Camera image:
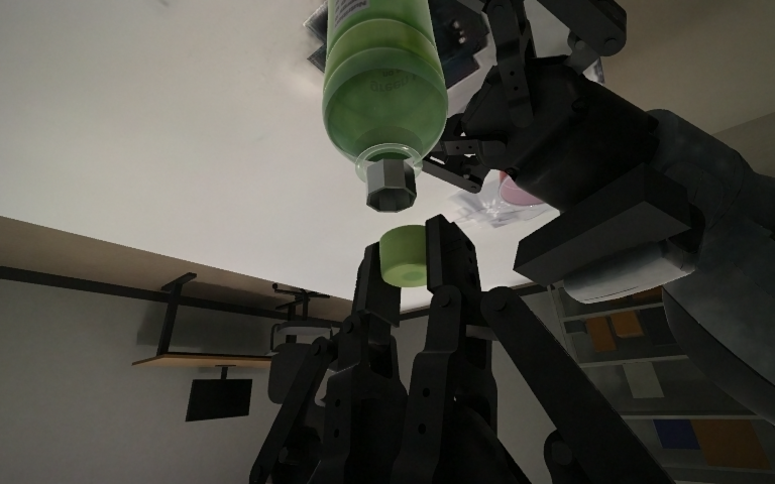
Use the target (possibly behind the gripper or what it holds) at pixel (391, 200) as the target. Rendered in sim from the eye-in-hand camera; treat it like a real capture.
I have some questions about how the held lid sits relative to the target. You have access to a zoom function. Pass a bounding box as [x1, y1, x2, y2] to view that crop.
[320, 150, 460, 290]
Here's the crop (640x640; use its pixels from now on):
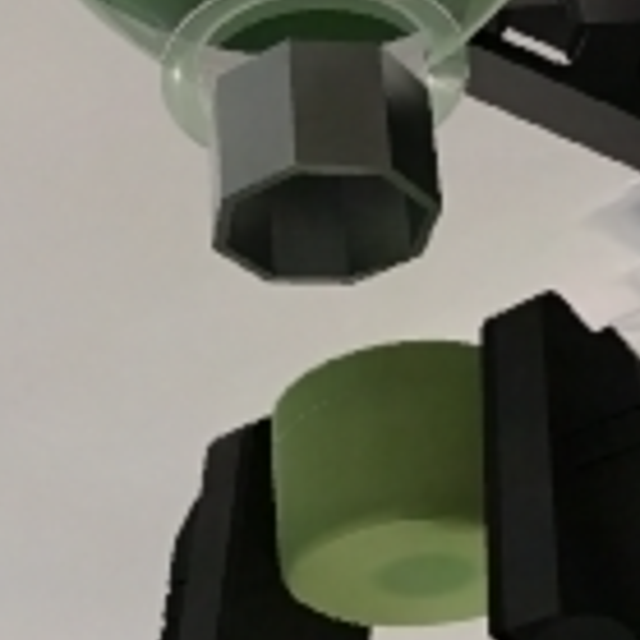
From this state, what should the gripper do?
Swing the held lid's tail end 5.3° to the far side, pivoting on its leading end. Shift the held lid 7 mm left and 12 mm to the near side. Then slide it straight on.
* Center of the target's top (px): (325, 228)
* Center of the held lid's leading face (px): (411, 416)
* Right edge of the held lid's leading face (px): (552, 405)
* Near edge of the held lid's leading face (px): (408, 340)
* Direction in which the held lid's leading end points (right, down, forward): [-0.04, -0.86, 0.50]
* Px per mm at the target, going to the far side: 5.3
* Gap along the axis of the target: 16 mm
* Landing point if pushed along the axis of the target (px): (399, 280)
